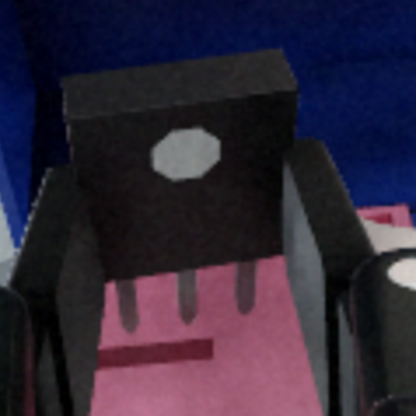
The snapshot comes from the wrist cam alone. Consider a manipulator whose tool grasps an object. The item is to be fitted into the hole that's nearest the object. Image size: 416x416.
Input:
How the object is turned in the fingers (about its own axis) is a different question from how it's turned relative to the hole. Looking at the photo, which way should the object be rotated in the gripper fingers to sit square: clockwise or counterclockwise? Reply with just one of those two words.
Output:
clockwise
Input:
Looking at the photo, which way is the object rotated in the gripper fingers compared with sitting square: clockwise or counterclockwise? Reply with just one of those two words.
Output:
counterclockwise
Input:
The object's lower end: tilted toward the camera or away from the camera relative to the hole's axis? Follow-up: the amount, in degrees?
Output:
Toward, 11°
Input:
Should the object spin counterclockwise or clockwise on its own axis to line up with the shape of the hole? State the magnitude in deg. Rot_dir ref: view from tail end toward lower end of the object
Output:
Clockwise, 5°
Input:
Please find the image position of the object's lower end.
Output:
[188, 322]
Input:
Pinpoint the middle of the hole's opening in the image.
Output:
[148, 354]
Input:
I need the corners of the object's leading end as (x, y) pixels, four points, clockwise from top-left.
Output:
[125, 327], [247, 308], [250, 317], [126, 337]
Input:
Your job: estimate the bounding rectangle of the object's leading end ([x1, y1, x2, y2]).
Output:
[125, 308, 250, 337]
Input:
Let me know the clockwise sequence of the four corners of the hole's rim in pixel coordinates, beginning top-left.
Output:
[82, 349], [213, 337], [216, 358], [82, 371]
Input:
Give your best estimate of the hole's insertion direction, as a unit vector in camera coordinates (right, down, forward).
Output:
[0.05, 0.60, 0.80]
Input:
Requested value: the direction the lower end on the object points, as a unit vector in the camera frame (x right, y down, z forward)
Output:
[0.04, 0.75, 0.67]
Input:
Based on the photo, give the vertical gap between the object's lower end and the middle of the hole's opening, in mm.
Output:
13.0 mm
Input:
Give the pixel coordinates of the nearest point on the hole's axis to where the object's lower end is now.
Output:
[143, 326]
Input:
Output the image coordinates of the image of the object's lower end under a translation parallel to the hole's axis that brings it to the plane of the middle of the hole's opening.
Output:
[189, 350]
